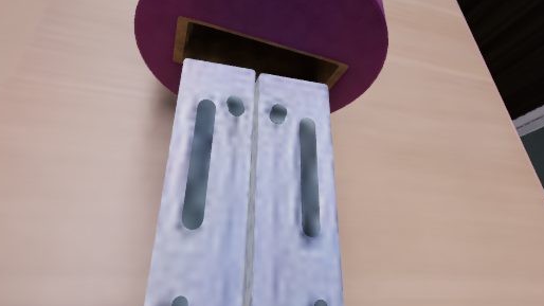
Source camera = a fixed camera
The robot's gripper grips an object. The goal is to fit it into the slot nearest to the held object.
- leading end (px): [254, 82]
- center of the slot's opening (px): [259, 63]
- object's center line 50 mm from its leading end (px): [249, 200]
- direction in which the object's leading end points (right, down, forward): [0.03, -0.90, 0.44]
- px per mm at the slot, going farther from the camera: 1.5
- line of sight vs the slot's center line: 48°
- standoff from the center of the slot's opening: 9.9 mm
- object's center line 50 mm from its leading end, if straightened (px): [241, 196]
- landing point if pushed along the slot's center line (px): [256, 65]
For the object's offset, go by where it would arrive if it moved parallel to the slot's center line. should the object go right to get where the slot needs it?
yes
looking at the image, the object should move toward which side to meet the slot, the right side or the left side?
the right side
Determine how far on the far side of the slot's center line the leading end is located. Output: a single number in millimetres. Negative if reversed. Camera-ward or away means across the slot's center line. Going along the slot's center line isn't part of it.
1.6
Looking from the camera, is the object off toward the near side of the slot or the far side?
Far side
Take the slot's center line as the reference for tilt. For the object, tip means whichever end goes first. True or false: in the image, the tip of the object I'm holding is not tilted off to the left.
False
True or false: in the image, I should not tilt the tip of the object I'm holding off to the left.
True
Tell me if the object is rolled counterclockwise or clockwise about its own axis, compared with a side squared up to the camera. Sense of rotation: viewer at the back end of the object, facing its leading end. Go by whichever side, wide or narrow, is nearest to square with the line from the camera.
clockwise
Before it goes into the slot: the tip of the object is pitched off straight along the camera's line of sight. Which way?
Toward the lens
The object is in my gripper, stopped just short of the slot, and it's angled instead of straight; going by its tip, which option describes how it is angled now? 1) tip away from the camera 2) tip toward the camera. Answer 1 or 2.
2
